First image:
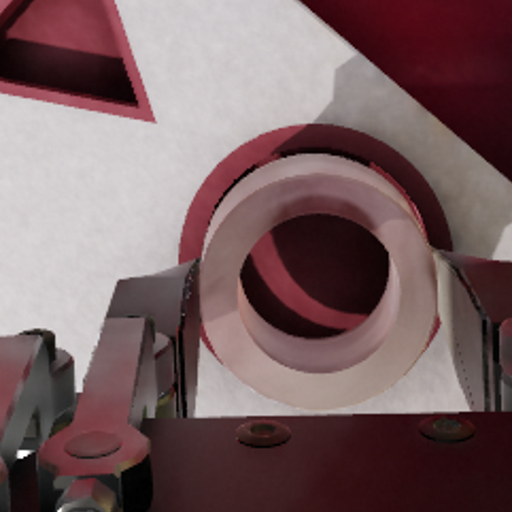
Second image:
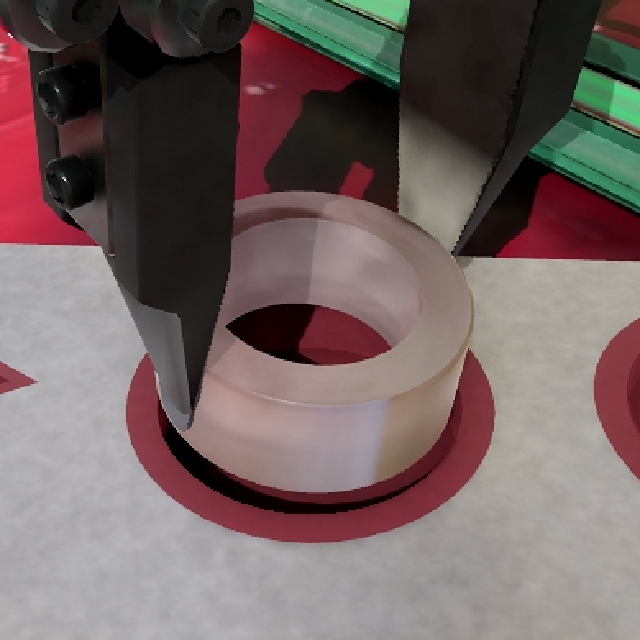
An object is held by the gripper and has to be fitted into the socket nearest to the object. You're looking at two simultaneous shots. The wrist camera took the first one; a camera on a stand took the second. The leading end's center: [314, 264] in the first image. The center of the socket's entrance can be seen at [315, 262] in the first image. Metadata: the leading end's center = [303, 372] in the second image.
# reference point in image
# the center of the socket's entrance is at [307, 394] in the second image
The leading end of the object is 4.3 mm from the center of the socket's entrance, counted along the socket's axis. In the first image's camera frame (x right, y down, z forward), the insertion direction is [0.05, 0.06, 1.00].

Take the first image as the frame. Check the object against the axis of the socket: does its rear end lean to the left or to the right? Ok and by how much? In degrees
right, 1°

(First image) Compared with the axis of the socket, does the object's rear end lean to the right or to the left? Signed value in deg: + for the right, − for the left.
+1

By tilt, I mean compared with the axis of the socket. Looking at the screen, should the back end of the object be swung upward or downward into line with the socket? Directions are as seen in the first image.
upward
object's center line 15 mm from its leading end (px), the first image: [318, 290]
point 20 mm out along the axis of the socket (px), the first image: [318, 283]
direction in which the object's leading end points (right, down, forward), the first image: [0.02, -0.06, 1.00]
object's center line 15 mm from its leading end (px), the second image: [313, 295]
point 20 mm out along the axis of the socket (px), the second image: [306, 284]
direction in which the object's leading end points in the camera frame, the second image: [-0.04, 0.76, 0.65]
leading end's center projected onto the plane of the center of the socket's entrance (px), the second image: [303, 394]
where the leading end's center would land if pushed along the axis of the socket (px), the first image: [313, 260]
